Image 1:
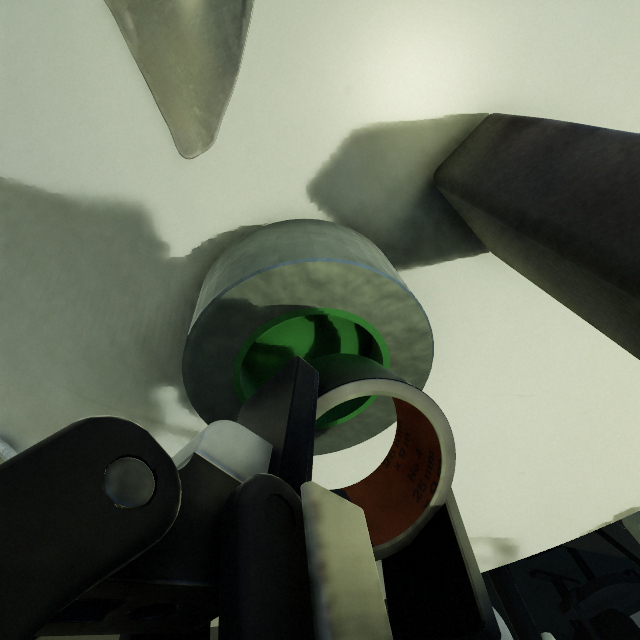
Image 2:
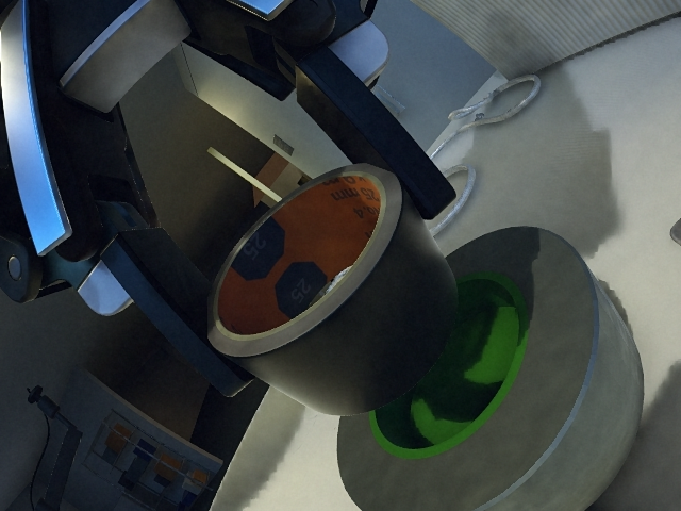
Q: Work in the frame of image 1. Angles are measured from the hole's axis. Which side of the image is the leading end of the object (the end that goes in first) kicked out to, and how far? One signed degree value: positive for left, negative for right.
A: 10°
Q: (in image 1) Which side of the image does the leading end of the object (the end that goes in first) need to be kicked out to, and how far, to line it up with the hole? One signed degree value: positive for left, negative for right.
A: -10°
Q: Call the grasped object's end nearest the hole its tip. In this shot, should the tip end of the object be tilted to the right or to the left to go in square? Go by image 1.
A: It should be tilted to the right.
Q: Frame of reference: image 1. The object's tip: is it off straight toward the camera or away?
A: Away, by 22°.
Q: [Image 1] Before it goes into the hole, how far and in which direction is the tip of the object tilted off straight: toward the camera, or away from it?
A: 22° away from the camera
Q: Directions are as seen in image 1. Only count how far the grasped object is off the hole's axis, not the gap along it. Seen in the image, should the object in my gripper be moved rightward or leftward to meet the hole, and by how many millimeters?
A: Leftward, 4.2 mm
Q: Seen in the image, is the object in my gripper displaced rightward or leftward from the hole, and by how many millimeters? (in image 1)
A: Rightward, 4.2 mm
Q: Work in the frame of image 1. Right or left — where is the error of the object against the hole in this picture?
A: Right
